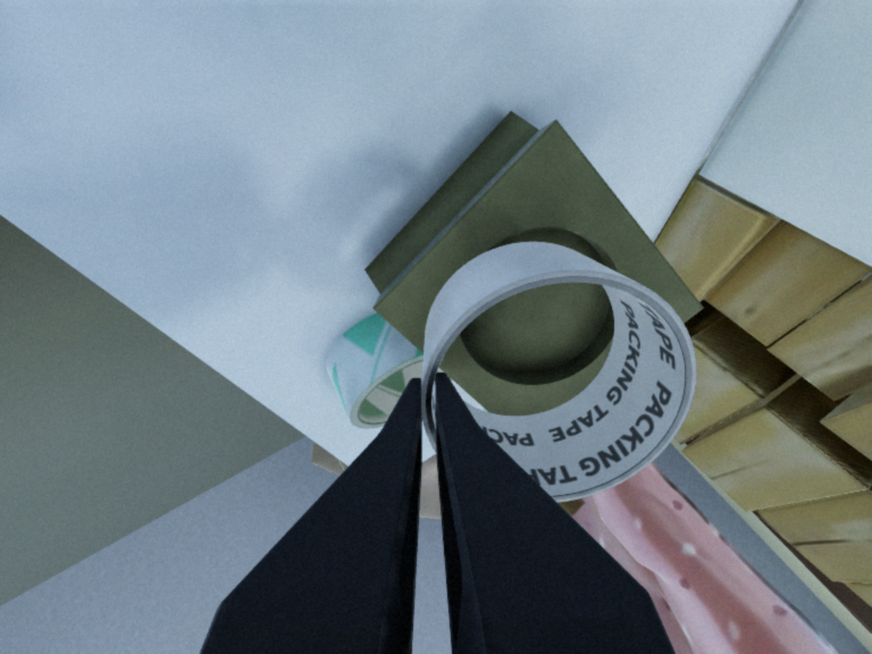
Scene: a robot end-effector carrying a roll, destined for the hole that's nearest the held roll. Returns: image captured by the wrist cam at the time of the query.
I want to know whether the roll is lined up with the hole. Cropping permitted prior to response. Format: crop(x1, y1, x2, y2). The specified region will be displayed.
crop(270, 130, 690, 550)
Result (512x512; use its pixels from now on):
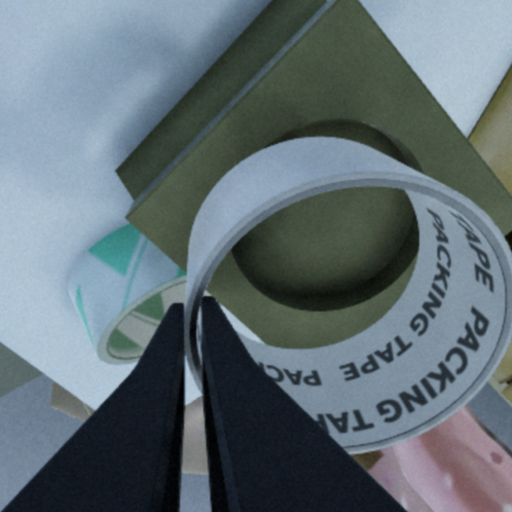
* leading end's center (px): [307, 257]
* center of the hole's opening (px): [327, 222]
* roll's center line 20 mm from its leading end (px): [322, 284]
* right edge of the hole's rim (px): [428, 222]
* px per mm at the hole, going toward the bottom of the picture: 2.3
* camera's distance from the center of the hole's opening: 19.1 cm
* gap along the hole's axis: 33.6 mm
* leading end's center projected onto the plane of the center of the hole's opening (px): [289, 226]
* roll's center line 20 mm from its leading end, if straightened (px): [322, 282]
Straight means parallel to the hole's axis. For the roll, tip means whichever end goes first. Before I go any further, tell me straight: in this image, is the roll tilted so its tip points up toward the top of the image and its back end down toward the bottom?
Yes
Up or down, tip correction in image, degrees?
Down 2°
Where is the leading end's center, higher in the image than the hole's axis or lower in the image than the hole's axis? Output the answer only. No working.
lower
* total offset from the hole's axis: 16.1 mm
